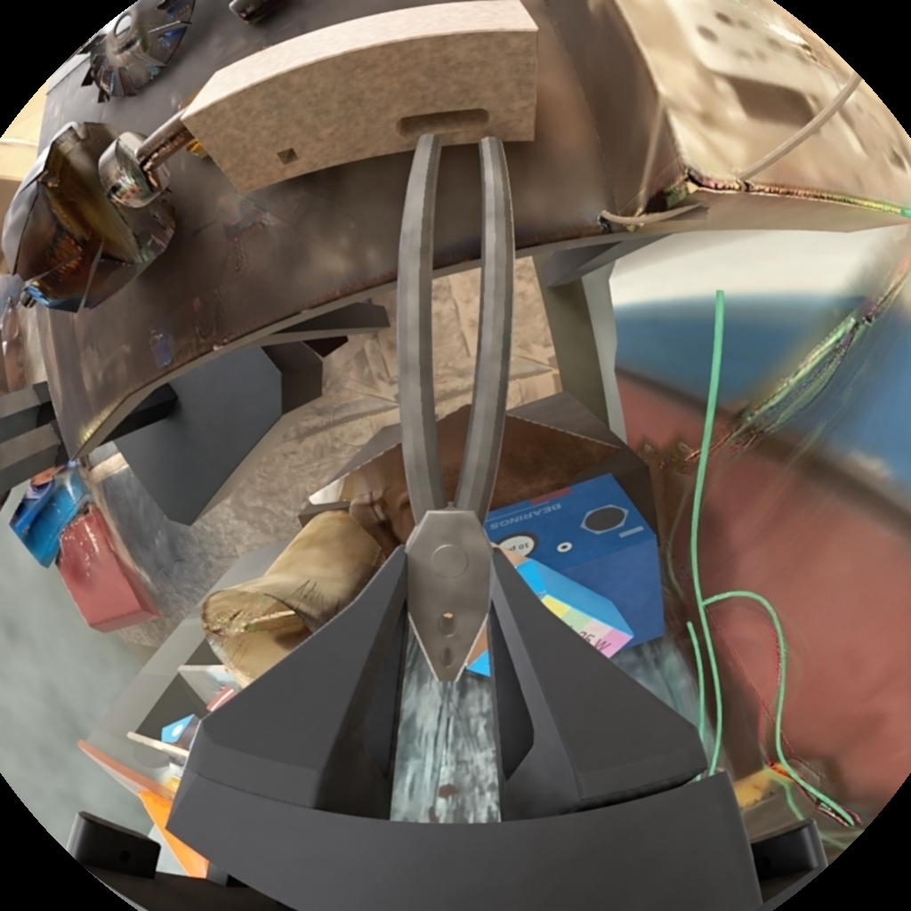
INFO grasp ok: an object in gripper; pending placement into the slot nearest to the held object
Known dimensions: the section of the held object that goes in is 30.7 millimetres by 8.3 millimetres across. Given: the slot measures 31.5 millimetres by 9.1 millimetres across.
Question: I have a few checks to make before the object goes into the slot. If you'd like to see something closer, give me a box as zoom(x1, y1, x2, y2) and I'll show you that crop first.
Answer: zoom(220, 0, 740, 520)
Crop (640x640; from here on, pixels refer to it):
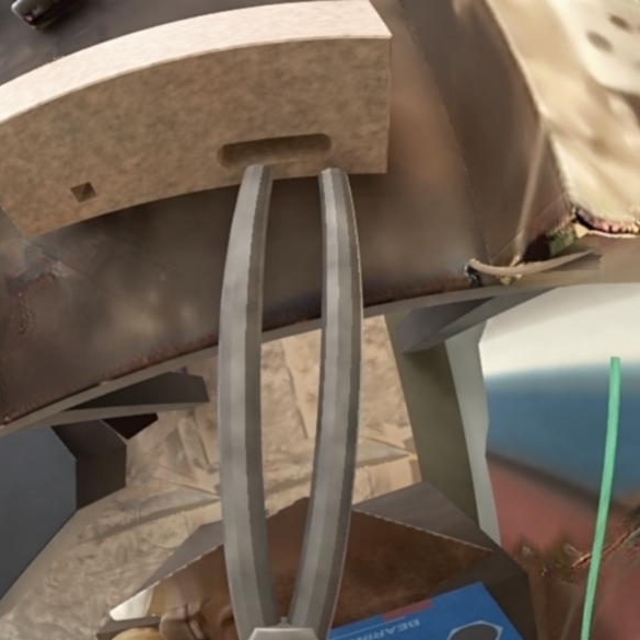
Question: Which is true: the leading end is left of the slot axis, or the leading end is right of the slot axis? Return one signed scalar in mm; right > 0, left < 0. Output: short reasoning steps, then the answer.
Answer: Leading end at (296, 172), slot at (275, 150)
Gap along the axis ≈ 11.4 mm
Pushed straight in, it lands at (294, 150)
Its miss has a component of 18.9 px right
Scale that way ≈ 3.85 px/mm
Offset = 18.9 / 3.85 = 4.9 mm
Final answer: 4.9
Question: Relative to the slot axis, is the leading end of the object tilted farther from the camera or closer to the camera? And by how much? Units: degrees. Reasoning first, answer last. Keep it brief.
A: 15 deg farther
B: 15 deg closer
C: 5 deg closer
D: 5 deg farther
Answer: If it were straight, the object would be seen about 35° from end-on
It's seen about 50° from end-on
Its back end leans 50 - 35 = 15° farther from the camera, so its leading end points closer to the camera
Final answer: B
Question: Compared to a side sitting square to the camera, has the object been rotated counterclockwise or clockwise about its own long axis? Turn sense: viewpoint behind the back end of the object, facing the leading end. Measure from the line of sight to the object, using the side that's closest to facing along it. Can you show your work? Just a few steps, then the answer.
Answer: Across its leading end, its midline runs from (244, 171) to (347, 176)
Square to the camera, that would run from (244, 172) to (347, 175)
So it's rolled about 2° clockwise
Final answer: Clockwise
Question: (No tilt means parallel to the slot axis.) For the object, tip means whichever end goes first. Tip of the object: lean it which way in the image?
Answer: Left
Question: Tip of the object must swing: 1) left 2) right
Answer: 1
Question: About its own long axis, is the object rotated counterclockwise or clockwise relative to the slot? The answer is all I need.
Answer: Clockwise
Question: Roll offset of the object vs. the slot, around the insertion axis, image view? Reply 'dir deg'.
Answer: cw 8
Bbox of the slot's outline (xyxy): [216, 133, 336, 169]
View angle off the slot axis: 33 deg
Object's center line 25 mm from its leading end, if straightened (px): (301, 234)
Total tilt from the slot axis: 15 deg
